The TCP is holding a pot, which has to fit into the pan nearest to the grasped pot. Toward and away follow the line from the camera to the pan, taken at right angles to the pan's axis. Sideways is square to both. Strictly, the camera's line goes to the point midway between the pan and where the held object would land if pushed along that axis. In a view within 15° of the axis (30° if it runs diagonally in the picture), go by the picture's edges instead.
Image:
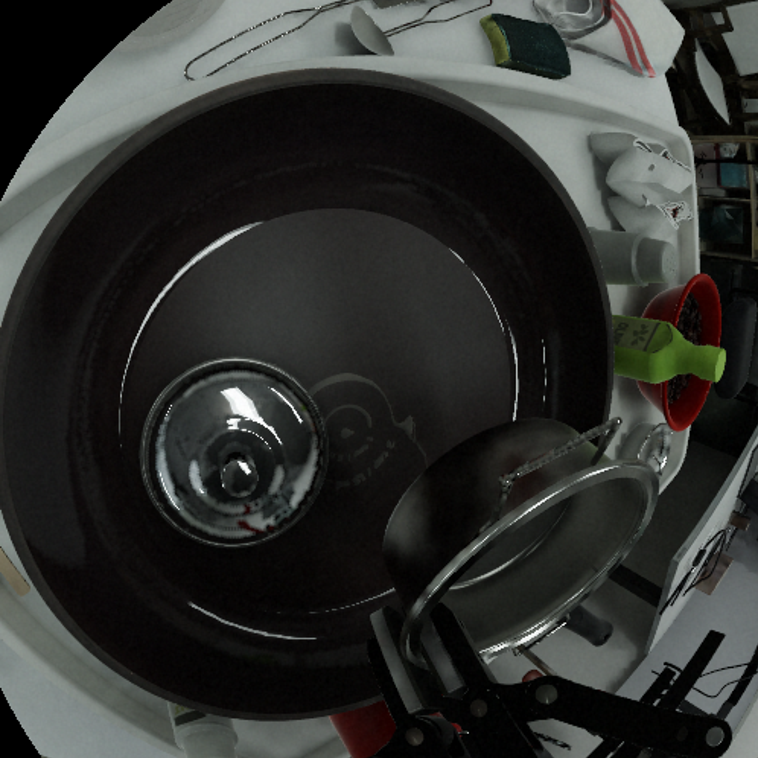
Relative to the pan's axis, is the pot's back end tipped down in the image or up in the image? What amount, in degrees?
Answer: down, 15°
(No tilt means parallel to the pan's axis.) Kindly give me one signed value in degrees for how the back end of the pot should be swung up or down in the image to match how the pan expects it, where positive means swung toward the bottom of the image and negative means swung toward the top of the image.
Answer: -15°
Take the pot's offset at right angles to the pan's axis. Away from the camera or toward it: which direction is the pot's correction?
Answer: Toward the camera.
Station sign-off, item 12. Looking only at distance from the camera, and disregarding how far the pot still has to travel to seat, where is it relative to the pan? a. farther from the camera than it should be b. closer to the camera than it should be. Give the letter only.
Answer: a
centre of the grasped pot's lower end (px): x=490, y=513
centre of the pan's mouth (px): x=394, y=480
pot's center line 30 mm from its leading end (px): x=536, y=573
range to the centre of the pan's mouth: 15.2 cm
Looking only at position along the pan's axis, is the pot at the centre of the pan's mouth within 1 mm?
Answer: no
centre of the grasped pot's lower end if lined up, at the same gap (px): x=441, y=521
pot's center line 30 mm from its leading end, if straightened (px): x=550, y=554
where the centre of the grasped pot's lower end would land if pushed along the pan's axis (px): x=440, y=477
